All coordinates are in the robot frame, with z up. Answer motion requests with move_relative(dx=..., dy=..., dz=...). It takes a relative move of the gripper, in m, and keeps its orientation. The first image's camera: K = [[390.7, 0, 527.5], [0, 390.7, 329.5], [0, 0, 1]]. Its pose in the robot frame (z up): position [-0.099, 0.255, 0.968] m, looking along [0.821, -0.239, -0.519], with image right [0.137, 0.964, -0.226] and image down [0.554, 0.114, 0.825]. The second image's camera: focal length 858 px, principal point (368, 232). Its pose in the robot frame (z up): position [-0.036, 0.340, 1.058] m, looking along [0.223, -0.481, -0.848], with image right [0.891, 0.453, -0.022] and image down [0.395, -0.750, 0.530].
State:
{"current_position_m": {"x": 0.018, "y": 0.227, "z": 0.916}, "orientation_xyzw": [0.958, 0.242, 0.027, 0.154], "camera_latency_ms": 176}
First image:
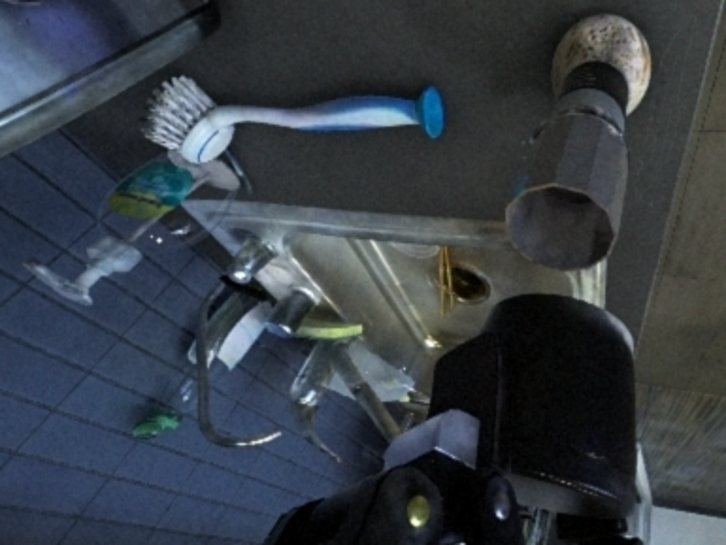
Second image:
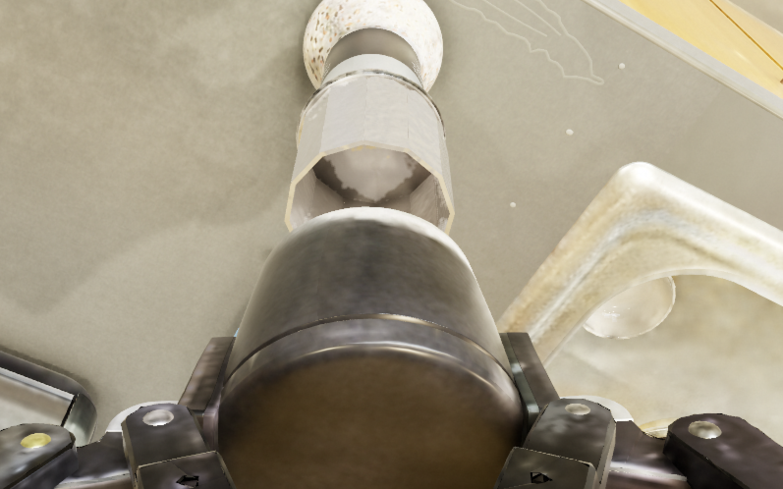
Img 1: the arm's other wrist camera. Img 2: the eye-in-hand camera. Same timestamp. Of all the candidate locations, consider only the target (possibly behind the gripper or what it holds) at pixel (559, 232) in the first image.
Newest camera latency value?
176 ms
